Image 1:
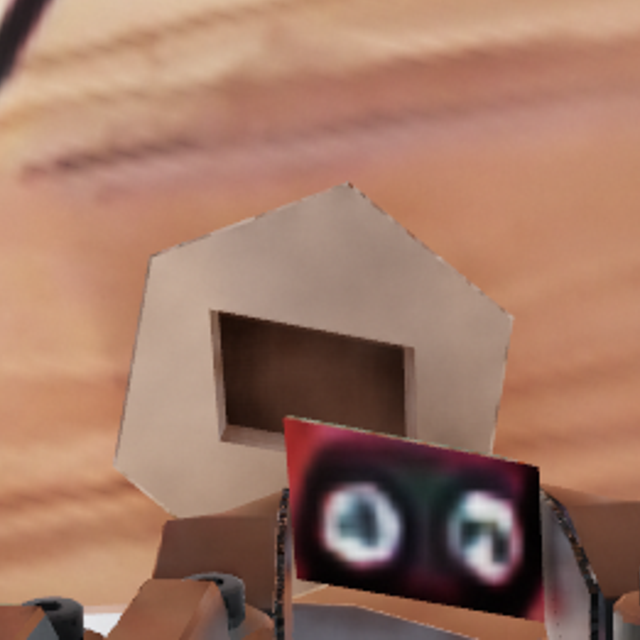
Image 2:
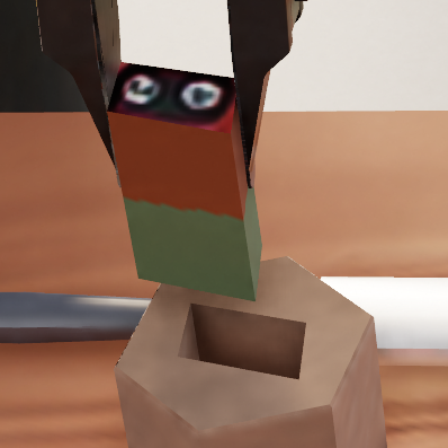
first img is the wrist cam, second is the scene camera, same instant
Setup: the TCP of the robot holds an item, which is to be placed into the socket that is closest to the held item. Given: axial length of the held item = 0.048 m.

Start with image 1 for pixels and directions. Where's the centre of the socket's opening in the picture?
(313, 391)
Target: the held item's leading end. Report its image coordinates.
(396, 498)
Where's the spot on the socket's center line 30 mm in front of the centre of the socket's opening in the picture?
(315, 408)
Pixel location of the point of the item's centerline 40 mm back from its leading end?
(410, 517)
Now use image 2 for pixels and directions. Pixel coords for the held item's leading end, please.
(202, 263)
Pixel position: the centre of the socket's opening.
(243, 340)
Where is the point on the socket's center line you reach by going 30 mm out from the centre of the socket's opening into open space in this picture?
(228, 232)
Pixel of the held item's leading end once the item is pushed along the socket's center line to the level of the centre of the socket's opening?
(207, 297)
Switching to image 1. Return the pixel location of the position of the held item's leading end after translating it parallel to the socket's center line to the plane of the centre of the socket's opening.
(392, 490)
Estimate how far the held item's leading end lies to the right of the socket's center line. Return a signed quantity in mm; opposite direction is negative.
10.2
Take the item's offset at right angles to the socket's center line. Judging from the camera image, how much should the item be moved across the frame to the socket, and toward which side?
10.2 mm toward the left
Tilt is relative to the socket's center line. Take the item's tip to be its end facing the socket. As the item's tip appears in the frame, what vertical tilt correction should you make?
Tip tilted up
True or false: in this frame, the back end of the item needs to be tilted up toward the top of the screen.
False
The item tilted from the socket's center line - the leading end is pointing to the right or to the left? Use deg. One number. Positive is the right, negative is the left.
0.5
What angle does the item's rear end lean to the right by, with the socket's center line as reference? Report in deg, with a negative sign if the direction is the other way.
-0.5
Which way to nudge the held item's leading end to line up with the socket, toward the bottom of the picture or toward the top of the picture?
up
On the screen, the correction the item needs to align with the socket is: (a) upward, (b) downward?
(a) upward
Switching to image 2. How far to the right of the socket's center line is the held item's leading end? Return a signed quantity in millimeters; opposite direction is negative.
-6.3
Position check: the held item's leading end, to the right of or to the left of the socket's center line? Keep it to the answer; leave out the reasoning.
left
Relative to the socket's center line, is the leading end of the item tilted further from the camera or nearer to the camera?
further
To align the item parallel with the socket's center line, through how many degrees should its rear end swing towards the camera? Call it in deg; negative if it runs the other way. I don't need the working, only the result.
-3.6
